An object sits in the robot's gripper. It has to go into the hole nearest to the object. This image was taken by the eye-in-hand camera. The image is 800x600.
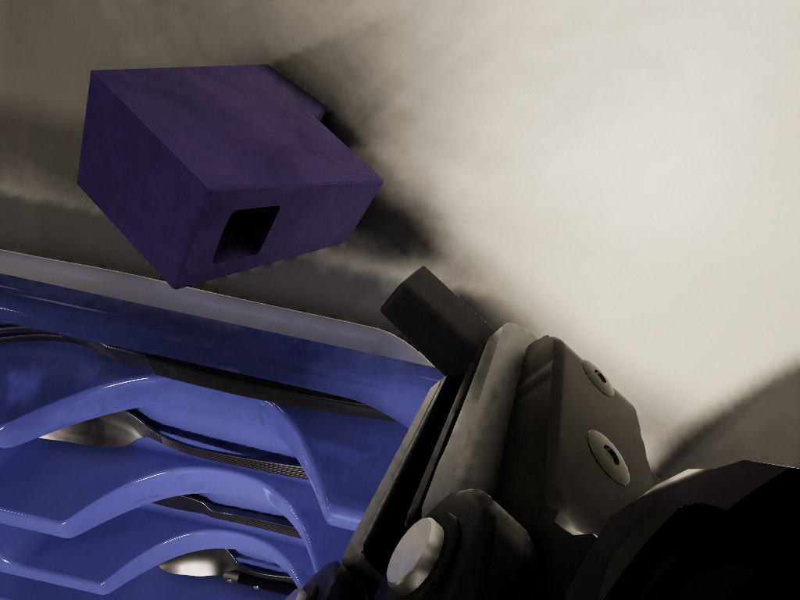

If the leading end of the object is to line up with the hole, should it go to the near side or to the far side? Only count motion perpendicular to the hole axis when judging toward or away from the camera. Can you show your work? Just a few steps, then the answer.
Leading end at (400, 287), hole at (246, 234)
Gap along the axis ≈ 23.5 mm
Pushed straight in, it lands at (310, 200)
Its miss has a component of 20.0 px to the far side
Scale that way ≈ 2.96 px/mm
Offset = 20.0 / 2.96 = 6.8 mm
=> Near side
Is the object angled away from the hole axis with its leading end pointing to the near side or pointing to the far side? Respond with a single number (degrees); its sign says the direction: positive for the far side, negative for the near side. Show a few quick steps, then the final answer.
If it were straight, the object would be seen about 80° from end-on
It's seen about 85° from end-on
Its rear end leans 85 - 80 = 5° to the far side, so its leading end points to the near side
=> -5
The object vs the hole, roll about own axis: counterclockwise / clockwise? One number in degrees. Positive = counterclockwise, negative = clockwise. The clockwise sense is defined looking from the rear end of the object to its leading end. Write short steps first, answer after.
Across its leading end, its midline runs from (389, 301) to (412, 272)
Matched to the hole, that would run from (387, 302) to (414, 270)
So it's rolled about 9° counterclockwise
=> +9
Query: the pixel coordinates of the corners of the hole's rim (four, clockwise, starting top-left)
(231, 210), (281, 205), (258, 253), (209, 265)
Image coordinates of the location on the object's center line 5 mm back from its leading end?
(421, 306)
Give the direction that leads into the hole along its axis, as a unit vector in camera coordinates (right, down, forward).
[-0.71, -0.69, 0.15]
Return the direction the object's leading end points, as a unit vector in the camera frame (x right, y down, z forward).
[-0.72, -0.69, 0.07]
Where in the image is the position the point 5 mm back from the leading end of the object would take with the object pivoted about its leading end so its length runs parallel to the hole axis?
(421, 306)
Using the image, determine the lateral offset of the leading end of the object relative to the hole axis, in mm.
13.8 mm
